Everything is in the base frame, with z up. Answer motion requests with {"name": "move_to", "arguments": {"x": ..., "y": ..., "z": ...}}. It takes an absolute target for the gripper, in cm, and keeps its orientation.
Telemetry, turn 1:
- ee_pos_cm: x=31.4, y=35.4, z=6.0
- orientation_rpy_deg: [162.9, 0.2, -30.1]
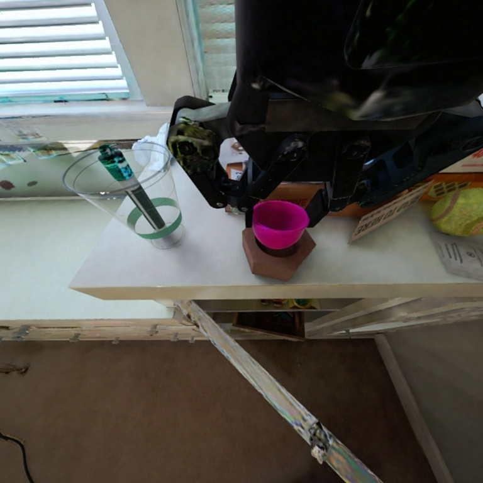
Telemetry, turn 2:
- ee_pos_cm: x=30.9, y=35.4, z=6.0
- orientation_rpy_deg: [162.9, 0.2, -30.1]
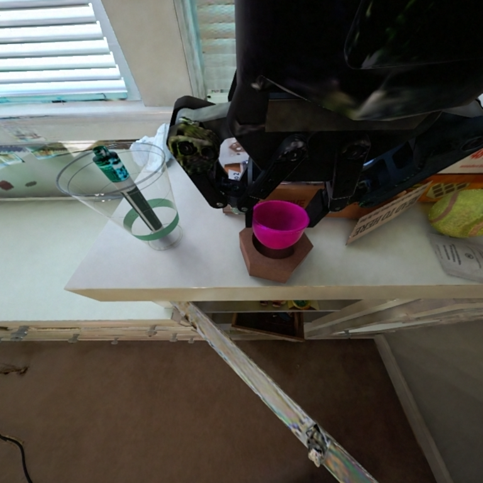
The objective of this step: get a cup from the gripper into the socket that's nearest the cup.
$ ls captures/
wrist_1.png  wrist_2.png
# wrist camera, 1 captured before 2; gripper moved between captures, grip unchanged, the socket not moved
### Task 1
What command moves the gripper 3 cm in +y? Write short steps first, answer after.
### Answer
Now at x=30.9, y=35.4, z=6.0
Move by x=0.0, y=3.0, z=0.0
x: 30.9 + 0.0 = 30.9
y: 35.4 + 3.0 = 38.4
z: 6.0 + 0.0 = 6.0
Answer: {"name": "move_to", "arguments": {"x": 30.9, "y": 38.4, "z": 6.0}}
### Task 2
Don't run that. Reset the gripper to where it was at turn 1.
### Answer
{"name": "move_to", "arguments": {"x": 31.4, "y": 35.4, "z": 6.0}}
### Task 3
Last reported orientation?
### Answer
[162.9, 0.2, -30.1]
